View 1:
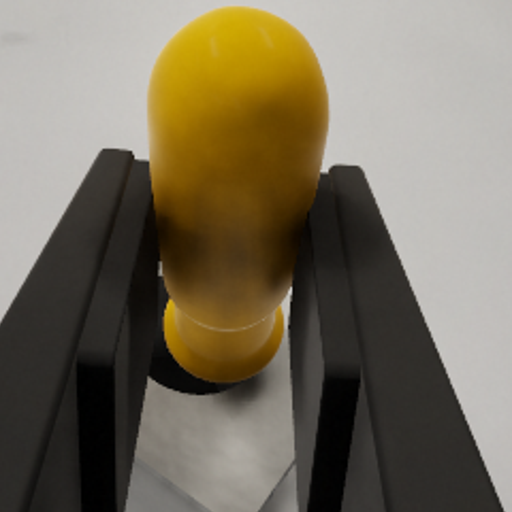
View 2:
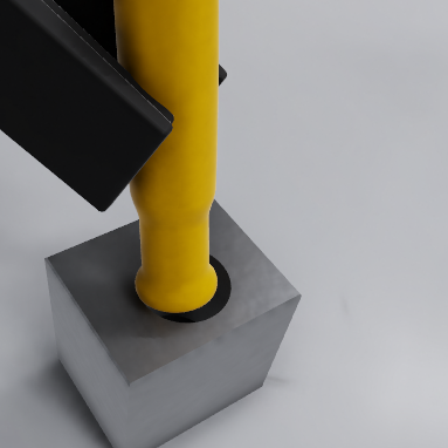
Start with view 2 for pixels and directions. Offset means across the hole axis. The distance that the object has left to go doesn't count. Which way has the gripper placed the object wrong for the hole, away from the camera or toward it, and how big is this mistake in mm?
Toward the camera, 4 mm.
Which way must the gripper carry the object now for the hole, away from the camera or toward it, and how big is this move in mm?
Away from the camera, 4 mm.
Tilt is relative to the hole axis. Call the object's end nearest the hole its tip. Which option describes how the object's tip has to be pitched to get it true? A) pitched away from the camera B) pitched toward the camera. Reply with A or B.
A
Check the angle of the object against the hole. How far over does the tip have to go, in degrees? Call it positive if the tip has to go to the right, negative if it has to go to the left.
-8°
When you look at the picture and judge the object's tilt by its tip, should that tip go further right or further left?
The tip should go further left.
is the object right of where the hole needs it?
no
